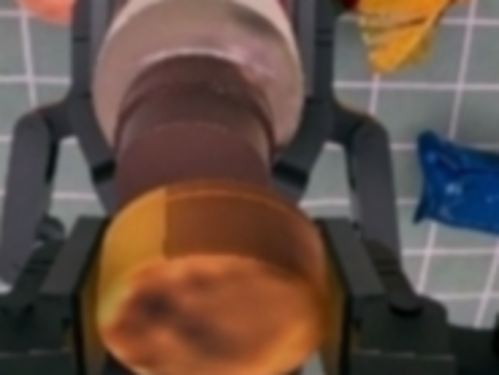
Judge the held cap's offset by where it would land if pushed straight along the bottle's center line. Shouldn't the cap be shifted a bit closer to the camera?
No
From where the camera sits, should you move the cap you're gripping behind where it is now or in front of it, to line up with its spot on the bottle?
Behind
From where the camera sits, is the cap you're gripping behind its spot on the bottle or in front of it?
In front
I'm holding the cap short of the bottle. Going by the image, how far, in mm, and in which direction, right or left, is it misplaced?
4.6 mm, right
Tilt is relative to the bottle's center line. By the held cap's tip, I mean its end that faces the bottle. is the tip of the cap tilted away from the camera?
no
